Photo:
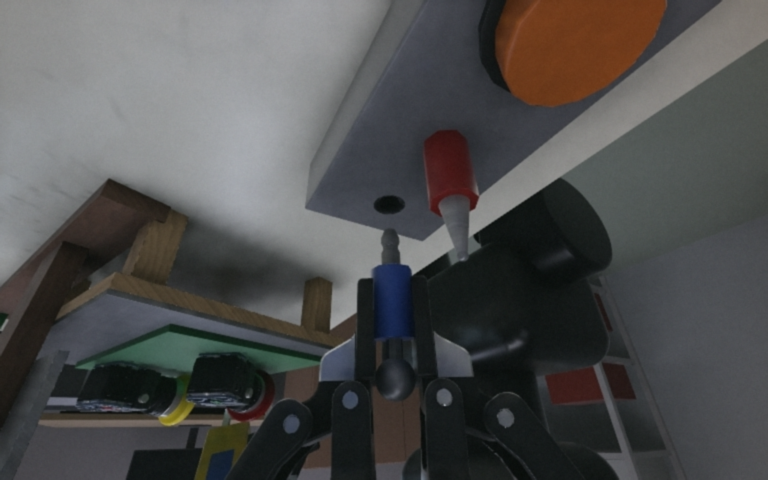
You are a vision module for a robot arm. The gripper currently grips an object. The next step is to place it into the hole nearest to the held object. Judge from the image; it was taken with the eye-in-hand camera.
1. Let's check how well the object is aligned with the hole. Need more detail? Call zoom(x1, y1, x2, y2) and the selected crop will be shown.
zoom(310, 160, 470, 320)
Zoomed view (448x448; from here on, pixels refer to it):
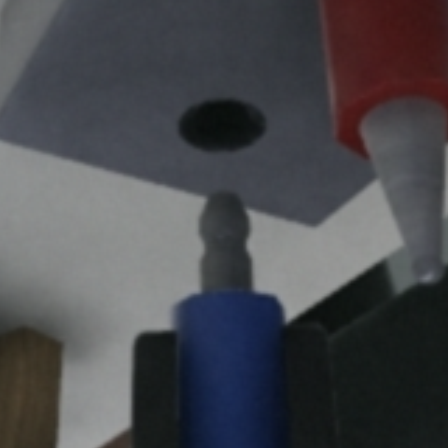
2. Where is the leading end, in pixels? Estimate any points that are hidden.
(223, 196)
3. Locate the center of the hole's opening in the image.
(222, 126)
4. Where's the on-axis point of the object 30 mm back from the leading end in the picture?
(230, 386)
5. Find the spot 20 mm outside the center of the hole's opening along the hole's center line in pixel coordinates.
(226, 226)
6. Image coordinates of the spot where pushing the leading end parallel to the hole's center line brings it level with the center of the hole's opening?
(219, 105)
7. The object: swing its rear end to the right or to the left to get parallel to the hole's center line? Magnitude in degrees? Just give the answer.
0°
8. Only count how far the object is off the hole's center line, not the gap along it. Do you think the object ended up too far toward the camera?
Yes
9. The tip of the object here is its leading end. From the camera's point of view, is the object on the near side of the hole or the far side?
The near side.
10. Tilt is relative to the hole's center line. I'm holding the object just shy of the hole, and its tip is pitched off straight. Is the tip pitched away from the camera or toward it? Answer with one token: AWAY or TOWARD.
TOWARD
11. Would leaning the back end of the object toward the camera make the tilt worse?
No
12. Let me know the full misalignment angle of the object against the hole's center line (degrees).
8°
